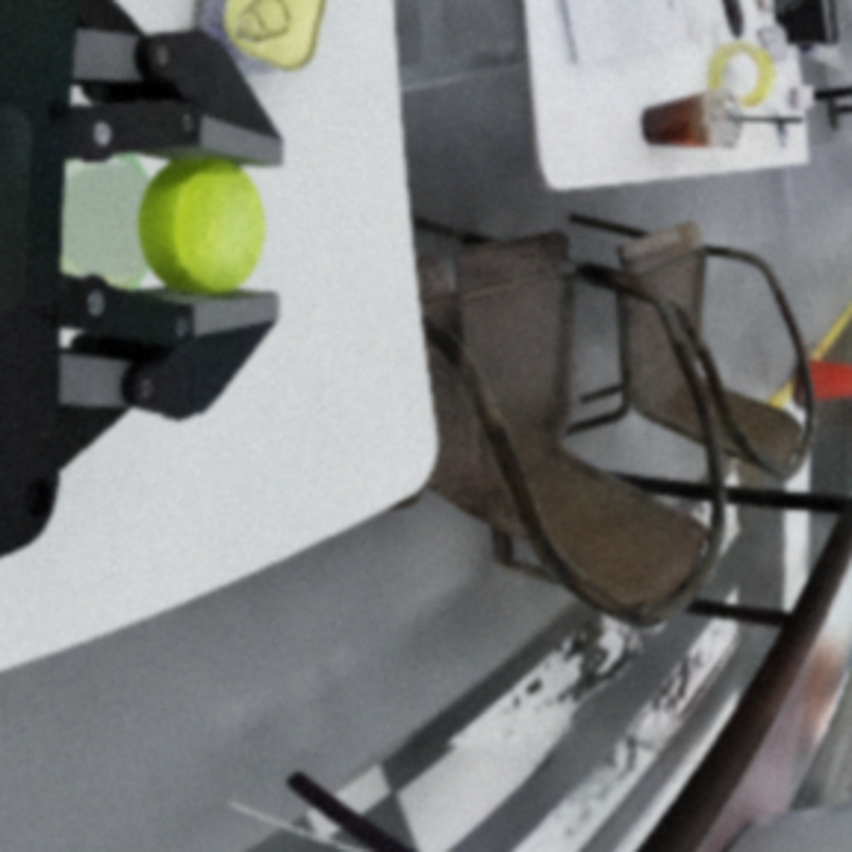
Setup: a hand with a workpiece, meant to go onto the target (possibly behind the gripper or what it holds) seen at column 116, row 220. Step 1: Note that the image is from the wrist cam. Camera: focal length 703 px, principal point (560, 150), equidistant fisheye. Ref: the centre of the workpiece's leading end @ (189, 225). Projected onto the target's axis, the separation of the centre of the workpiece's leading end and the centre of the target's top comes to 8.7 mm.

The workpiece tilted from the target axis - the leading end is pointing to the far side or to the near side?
Near side

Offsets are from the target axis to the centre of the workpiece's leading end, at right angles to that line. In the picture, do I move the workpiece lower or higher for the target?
Move it higher in the picture.

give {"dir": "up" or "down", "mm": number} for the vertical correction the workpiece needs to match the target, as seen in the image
{"dir": "up", "mm": 1.7}

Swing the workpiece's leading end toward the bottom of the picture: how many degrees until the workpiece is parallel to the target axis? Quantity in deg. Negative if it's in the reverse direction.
2

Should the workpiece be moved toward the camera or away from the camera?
toward the camera

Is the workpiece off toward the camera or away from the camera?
away from the camera
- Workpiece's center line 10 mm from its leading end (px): (218, 226)
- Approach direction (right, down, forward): [-0.83, 0.09, 0.55]
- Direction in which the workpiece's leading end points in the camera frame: [-0.95, 0.05, 0.32]
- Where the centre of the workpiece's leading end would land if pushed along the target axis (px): (174, 225)
